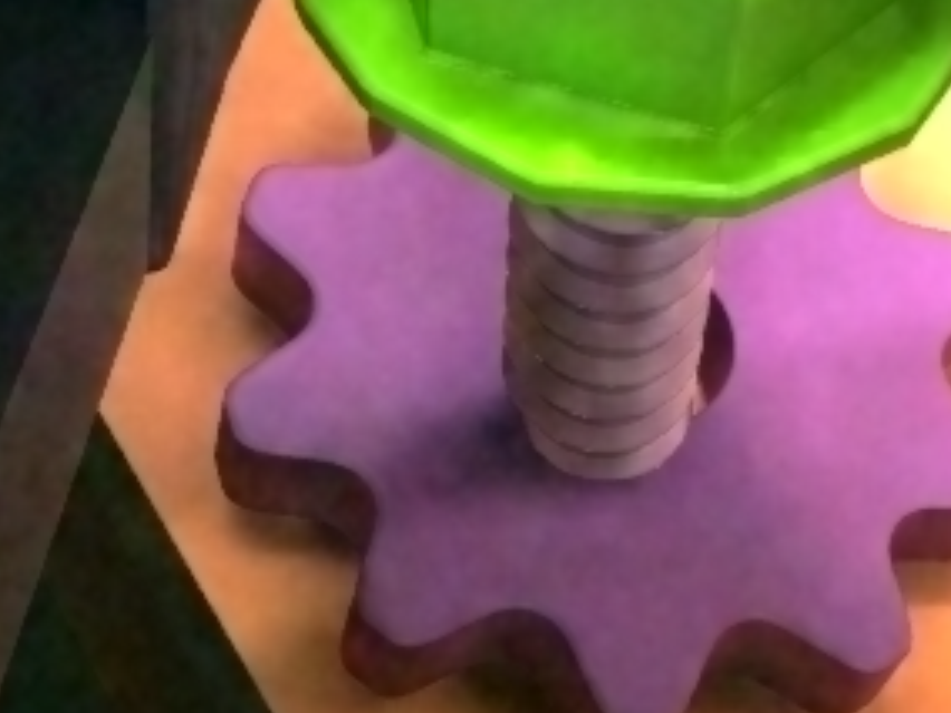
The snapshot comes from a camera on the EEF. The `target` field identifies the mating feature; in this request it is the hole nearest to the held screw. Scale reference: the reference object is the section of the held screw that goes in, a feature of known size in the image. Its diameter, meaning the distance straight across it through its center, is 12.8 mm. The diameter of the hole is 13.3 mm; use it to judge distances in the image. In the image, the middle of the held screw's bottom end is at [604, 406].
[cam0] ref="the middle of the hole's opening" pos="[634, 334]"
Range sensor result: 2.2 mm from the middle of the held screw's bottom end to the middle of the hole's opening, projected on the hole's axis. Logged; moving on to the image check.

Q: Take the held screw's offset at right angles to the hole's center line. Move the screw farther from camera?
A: Yes
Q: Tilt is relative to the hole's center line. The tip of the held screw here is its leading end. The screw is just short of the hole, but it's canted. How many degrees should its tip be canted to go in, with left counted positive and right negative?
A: +8°
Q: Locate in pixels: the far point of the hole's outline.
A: [667, 255]
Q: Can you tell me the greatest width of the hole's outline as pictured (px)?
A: 205 px
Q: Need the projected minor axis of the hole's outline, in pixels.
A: 173 px
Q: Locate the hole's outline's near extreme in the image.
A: [600, 417]
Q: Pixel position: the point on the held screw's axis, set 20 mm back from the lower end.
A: [623, 232]
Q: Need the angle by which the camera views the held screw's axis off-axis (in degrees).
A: 30 degrees
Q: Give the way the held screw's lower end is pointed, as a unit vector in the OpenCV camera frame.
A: [-0.09, 0.52, 0.85]
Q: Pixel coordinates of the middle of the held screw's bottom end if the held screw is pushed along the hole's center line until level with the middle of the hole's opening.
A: [597, 422]
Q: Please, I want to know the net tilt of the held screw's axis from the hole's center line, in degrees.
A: 8 degrees
